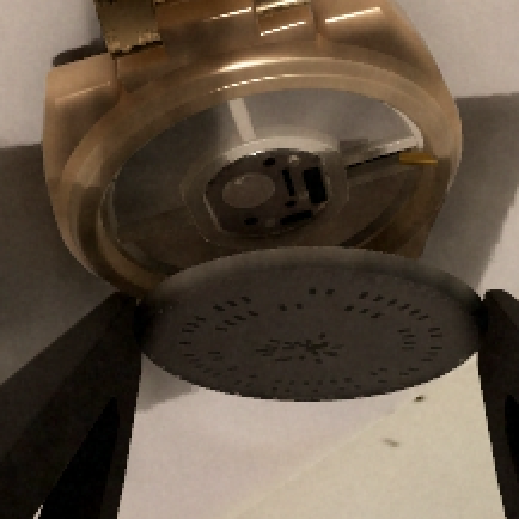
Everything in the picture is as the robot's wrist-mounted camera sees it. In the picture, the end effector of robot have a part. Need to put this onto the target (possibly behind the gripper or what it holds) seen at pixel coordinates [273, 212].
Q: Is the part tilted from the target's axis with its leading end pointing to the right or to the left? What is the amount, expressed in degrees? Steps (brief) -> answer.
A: Leading end at [310, 330]
10 mm back along its center line: [311, 400]
If it were straight, that would be at [327, 396]
The difference has a component of 16.1 px to the left
At about 7.13 px/mm, that's 16.1 / 7.13 = 2.3 mm
Its tail end leans asin(2.3 / 10) = 13° that way, so its leading end points to the right
Final answer: Right, 13°
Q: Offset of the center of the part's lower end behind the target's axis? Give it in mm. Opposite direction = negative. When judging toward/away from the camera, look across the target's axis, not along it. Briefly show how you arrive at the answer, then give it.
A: Leading end at [310, 330], target at [273, 212]
Gap along the axis ≈ 6.3 mm
Pushed straight on, it lands at [301, 293]
Its miss has a component of 85.1 px away from the viewer
Scale that way ≈ 3.68 px/mm
Offset = 85.1 / 3.68 = 23.1 mm
Final answer: 23.1
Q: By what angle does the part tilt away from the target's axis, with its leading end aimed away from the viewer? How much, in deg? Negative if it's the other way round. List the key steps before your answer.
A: If it were straight, the part would be seen about 64° from end-on
It's seen about 67° from end-on
Its tail end leans 67 - 64 = 3° away from the viewer, so its leading end points toward the viewer
Final answer: -3
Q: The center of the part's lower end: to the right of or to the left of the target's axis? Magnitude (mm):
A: Right, 1.1 mm
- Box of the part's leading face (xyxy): [134, 244, 487, 391]
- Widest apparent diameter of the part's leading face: 353 px
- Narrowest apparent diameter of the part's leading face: 146 px
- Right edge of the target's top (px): [456, 164]
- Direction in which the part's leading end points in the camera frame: [-0.01, -0.74, 0.67]
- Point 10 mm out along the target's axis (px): [289, 277]
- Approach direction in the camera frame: [-0.23, -0.68, 0.70]
